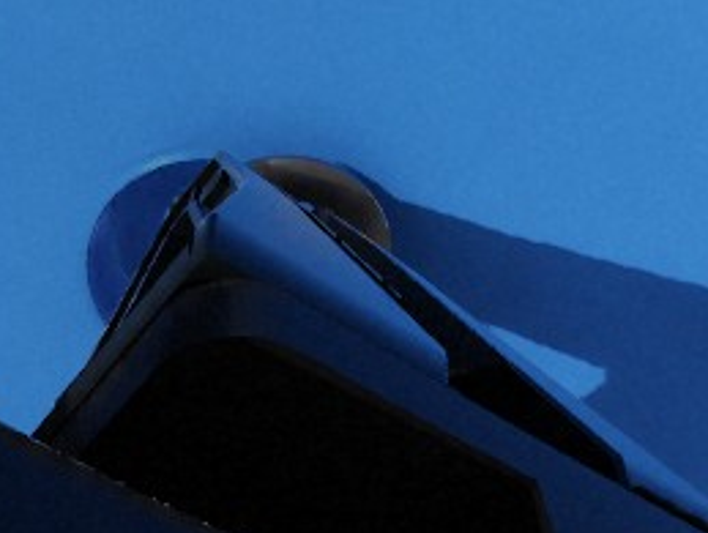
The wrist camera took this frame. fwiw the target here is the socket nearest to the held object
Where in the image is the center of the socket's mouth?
(214, 280)
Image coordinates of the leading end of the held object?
(288, 249)
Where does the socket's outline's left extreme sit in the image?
(87, 253)
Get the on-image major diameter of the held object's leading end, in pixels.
204
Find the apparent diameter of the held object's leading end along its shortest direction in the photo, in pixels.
183
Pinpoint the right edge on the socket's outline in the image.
(341, 306)
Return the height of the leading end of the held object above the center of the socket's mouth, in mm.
3.7
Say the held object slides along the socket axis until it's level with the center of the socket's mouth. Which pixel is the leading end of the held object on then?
(289, 237)
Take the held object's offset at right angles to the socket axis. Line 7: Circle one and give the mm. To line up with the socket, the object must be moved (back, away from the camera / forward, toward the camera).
Back, away from the camera, 9.9 mm
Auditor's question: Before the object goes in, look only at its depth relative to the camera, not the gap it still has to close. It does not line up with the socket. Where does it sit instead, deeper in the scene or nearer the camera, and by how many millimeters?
Nearer the camera, 9.9 mm
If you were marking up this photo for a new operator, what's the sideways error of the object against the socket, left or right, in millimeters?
Right, 10.0 mm
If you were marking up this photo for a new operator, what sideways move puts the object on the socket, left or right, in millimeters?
Left, 10.0 mm
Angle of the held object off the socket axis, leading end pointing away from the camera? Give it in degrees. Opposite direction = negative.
3
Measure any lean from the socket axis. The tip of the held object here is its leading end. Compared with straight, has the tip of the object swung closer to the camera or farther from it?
farther
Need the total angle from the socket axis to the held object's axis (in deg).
4
